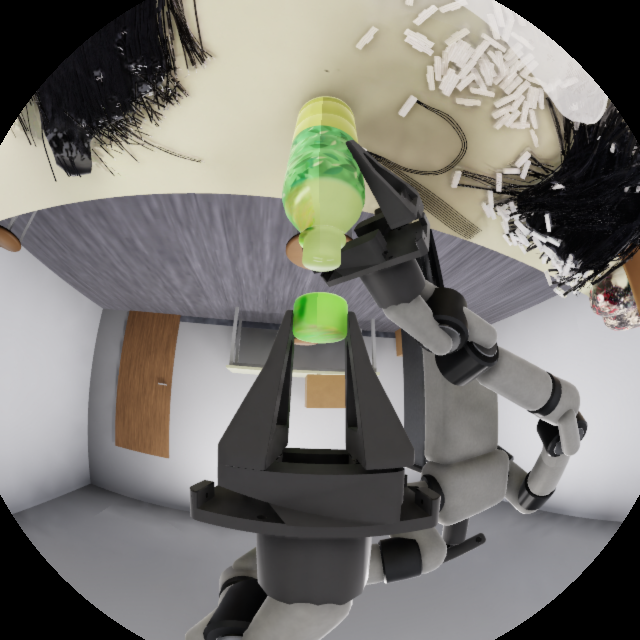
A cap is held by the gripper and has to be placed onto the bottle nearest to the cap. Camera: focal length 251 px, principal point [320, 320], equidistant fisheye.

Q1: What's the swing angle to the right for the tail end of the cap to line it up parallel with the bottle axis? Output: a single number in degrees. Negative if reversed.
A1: 1
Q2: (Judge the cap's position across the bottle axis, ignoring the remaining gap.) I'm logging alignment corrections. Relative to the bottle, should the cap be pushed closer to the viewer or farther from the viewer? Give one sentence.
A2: It should be pushed farther from the viewer.
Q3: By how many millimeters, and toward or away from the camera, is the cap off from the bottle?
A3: 3.3 mm toward the camera.
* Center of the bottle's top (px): [321, 262]
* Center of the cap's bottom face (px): [320, 304]
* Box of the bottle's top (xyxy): [302, 252, 341, 271]
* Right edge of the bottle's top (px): [341, 263]
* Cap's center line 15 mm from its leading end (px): [320, 329]
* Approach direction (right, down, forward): [0.02, -0.95, 0.31]
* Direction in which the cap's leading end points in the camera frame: [0.03, -0.93, 0.37]
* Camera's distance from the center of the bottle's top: 15.7 cm
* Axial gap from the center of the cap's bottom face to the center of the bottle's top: 29.3 mm
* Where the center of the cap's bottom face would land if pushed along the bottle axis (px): [321, 259]
